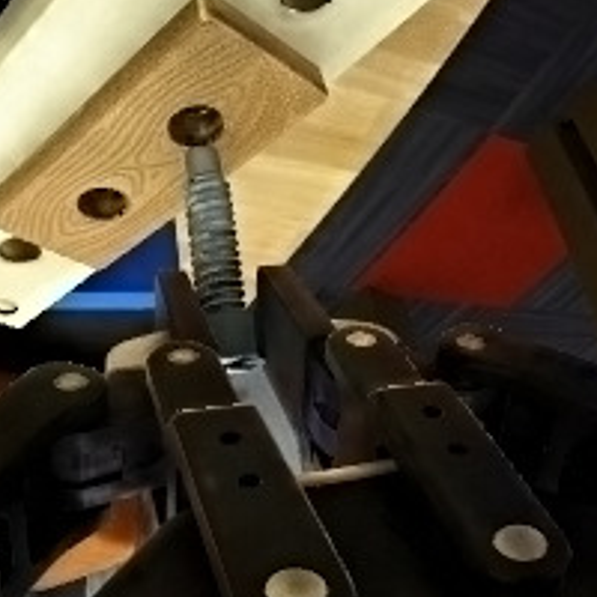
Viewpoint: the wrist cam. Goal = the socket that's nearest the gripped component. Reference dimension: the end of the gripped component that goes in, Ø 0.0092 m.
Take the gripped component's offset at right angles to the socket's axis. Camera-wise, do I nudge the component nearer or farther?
nearer
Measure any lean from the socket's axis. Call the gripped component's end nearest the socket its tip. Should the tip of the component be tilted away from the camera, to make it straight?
Yes
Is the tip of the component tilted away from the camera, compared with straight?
No
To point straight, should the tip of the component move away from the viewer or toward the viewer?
away
